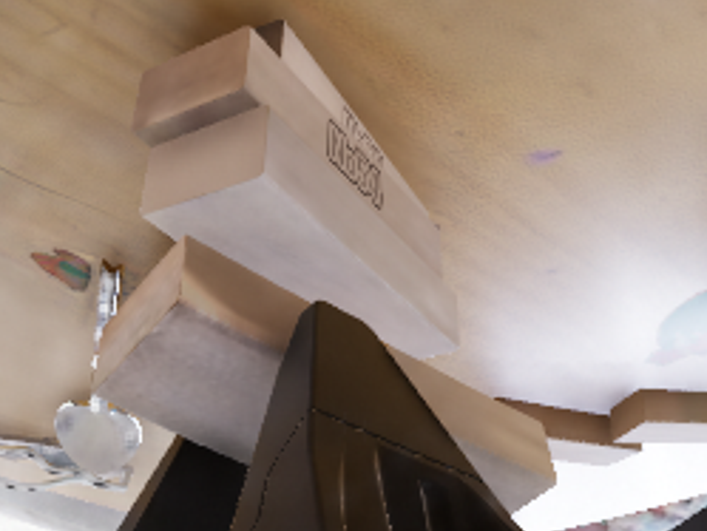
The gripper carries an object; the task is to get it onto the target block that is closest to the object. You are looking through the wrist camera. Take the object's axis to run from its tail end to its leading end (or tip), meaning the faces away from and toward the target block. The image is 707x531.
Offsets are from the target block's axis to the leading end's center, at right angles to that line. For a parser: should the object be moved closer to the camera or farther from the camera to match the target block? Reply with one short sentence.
It should be moved farther from the camera.

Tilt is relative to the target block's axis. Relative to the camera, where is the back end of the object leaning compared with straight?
Toward the camera

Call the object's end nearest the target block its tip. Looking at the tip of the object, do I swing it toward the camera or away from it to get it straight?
Toward

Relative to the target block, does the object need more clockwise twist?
Yes.

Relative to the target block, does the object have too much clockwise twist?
No.

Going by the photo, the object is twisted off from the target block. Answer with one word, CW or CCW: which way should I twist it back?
CW

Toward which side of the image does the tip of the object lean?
Left

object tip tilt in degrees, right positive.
-4

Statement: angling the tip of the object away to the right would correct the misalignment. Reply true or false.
true

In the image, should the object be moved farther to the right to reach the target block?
No
